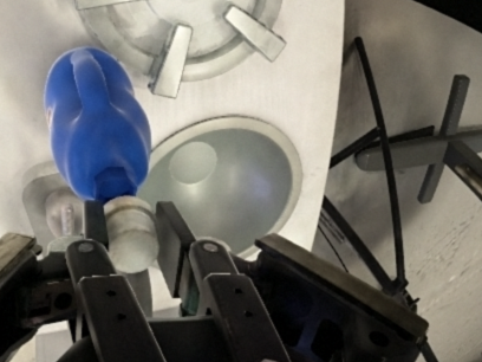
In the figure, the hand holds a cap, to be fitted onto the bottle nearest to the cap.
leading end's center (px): (125, 223)

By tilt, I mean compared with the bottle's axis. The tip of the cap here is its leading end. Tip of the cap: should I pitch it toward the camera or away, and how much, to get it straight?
Toward, 15°

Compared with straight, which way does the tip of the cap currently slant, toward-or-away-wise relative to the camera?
Away from the camera
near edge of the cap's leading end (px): (118, 196)
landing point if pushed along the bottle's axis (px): (117, 194)
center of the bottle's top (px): (116, 194)

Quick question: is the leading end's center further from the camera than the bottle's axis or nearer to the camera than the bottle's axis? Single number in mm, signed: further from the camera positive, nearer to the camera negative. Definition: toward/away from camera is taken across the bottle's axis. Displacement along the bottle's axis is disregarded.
0.4
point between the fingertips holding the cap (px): (127, 223)
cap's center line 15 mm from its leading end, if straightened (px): (132, 248)
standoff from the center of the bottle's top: 19.5 mm
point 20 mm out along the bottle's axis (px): (124, 223)
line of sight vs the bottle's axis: 38°

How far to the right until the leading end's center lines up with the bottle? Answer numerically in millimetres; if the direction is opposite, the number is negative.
-0.5

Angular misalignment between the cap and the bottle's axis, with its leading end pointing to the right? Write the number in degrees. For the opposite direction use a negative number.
0
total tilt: 15°
